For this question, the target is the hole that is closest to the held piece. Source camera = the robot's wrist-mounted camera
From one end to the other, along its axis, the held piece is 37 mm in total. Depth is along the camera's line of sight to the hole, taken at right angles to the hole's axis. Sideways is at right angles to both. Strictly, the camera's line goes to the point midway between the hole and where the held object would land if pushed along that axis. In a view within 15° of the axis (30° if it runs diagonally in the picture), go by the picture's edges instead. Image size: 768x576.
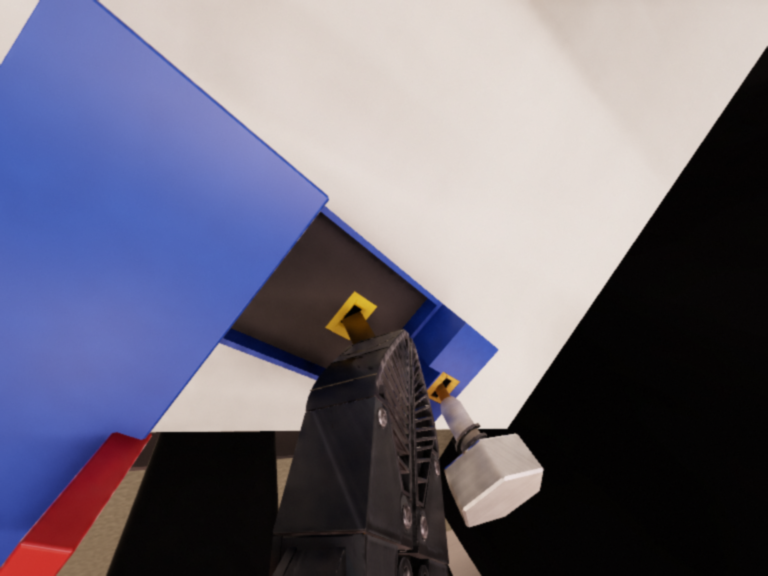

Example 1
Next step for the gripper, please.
Turn the held piece 31° anticlockwise, as seen from its tail end. Then push it straight in.
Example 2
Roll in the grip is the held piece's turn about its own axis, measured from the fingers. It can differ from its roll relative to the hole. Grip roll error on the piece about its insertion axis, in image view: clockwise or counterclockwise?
clockwise
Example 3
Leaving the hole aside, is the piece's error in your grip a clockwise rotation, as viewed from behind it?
Yes
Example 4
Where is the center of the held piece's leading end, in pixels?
(352, 318)
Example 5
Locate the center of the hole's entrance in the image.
(351, 316)
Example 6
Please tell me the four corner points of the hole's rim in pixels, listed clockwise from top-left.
(355, 303), (365, 310), (348, 329), (338, 323)
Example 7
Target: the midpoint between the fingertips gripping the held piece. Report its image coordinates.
(385, 343)
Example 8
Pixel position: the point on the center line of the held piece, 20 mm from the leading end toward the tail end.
(363, 338)
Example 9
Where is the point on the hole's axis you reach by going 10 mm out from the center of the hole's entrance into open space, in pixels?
(357, 326)
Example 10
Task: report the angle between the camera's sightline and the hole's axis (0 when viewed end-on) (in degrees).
34°
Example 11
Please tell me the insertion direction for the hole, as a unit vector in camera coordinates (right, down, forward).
[-0.37, -0.40, 0.84]
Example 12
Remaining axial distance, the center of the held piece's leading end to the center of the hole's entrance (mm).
0.7 mm
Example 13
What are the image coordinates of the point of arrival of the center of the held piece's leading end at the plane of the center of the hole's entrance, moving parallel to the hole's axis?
(351, 317)
